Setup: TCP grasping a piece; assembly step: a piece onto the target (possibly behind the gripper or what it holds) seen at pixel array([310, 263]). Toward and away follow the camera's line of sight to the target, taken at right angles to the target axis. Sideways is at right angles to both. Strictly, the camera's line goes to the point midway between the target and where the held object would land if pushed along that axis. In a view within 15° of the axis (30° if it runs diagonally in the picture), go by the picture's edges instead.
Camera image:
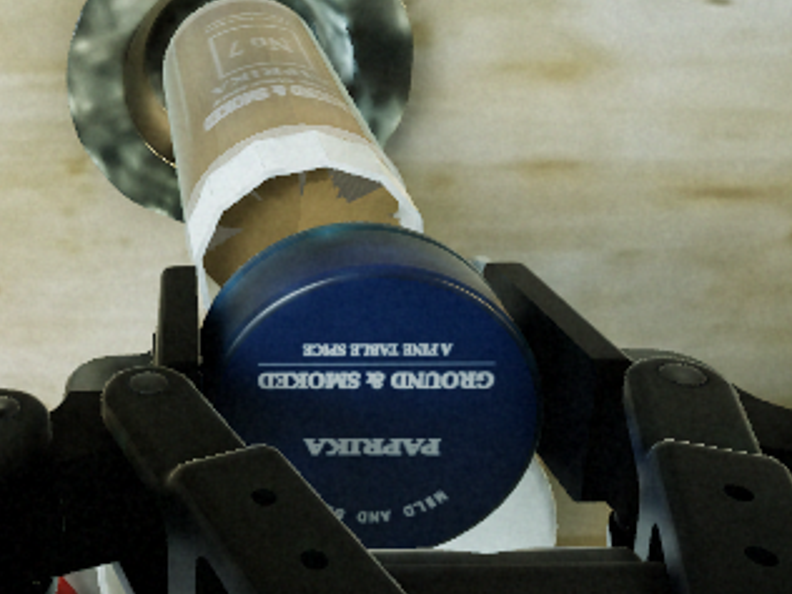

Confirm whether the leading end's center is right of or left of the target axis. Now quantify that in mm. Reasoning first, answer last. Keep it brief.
Leading end at (350, 366), target at (310, 263)
Gap along the axis ≈ 31.1 mm
Pushed straight on, it lands at (310, 261)
Its miss has a component of 0.9 px right
Scale that way ≈ 5.15 px/mm
Offset = 0.9 / 5.15 = 0.2 mm
Answer: Right, 0.2 mm
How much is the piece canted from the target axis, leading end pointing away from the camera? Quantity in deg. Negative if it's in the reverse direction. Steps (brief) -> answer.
Leading end at (350, 366)
10 mm back along its center line: (364, 400)
If it were straight, that would be at (367, 408)
The difference has a component of 8.2 px toward the camera
At about 4.91 px/mm, that's 8.2 / 4.91 = 1.7 mm
Its back end leans asin(1.7 / 10) = 10° that way, so its leading end points away from the camera
Answer: 10
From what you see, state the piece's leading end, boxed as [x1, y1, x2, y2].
[195, 221, 510, 497]
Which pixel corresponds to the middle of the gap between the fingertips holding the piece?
(336, 306)
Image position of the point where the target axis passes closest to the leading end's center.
(350, 368)
